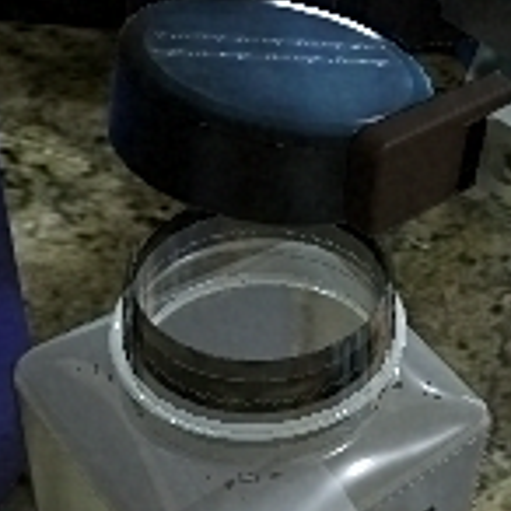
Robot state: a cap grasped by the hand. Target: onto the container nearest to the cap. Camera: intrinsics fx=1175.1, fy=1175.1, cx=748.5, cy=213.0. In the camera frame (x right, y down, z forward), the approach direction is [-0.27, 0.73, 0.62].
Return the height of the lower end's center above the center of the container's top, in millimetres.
19.6 mm
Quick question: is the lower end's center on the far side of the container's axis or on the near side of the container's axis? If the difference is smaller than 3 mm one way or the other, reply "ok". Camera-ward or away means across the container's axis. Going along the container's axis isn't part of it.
far side
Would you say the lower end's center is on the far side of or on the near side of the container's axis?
far side
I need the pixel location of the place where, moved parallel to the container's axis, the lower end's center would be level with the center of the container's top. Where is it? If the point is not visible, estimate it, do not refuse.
[266, 221]
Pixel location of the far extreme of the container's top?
[266, 186]
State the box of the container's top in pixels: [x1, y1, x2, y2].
[124, 187, 395, 367]
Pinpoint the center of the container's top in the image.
[265, 270]
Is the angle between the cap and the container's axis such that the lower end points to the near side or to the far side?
near side
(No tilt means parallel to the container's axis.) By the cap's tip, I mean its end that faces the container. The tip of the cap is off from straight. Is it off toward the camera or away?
toward
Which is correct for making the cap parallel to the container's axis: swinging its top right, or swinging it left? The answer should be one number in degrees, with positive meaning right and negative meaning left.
-8
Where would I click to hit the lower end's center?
[267, 147]
